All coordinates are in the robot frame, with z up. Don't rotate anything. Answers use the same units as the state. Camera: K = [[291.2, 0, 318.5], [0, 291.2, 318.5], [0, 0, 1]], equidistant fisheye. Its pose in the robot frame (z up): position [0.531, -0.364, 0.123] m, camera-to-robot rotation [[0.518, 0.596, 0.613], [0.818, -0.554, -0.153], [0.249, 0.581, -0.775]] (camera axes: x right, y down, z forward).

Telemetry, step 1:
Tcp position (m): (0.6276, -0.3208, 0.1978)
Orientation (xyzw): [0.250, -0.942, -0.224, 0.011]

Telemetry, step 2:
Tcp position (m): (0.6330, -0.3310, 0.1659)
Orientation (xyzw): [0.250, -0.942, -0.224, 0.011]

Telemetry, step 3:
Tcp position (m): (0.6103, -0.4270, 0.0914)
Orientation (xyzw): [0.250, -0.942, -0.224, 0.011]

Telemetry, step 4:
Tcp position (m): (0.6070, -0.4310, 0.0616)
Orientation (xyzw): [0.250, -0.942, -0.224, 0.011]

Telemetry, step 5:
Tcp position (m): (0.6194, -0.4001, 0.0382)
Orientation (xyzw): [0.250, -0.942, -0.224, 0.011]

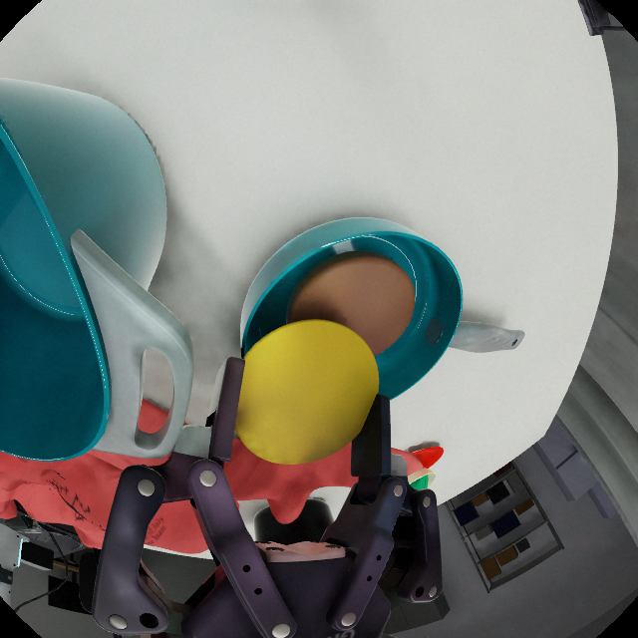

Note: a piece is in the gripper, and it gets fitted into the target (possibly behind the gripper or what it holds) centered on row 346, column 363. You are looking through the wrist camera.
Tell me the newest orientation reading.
[0.250, -0.942, -0.224, 0.011]
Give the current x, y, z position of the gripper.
(0.6194, -0.4001, 0.0382)
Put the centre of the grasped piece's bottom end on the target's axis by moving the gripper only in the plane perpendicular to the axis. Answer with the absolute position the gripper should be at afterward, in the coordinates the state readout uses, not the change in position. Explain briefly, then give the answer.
Now at (0.6194, -0.4001, 0.0382)
Move by (0.0119, 0.0293, 0.0000)
x: 0.6194 + 0.0119 = 0.6313
y: -0.4001 + 0.0293 = -0.3708
z: 0.0382 + 0.0000 = 0.0382
Final answer: (0.6313, -0.3708, 0.0382)
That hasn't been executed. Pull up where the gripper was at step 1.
(0.6276, -0.3208, 0.1978)
